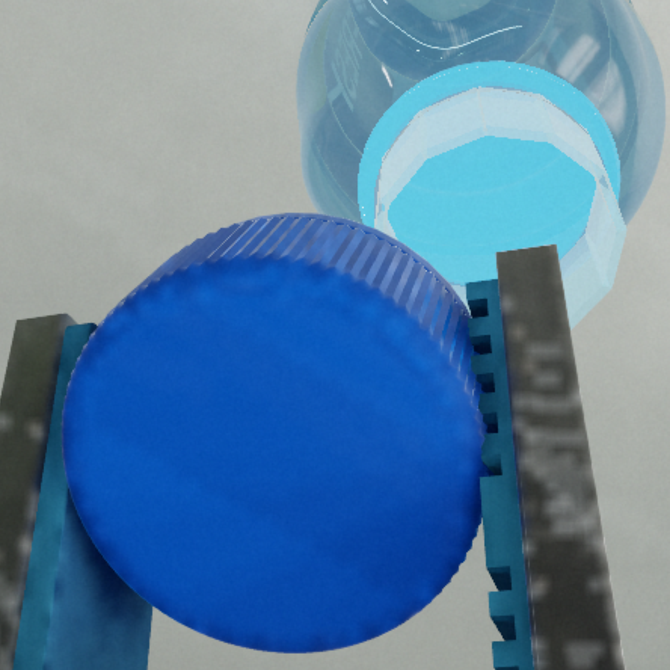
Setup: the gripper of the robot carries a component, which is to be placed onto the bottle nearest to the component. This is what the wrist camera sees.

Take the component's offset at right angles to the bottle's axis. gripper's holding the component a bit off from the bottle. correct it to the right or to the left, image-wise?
to the right

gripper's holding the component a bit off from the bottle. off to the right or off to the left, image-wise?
to the left

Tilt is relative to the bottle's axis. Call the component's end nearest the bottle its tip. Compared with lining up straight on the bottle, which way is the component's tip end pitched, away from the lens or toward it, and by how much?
Away from the lens, 11°

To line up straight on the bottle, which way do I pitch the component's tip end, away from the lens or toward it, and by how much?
Toward the lens, 11°

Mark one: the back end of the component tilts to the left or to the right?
left

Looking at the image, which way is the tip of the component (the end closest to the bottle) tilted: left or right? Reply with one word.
right
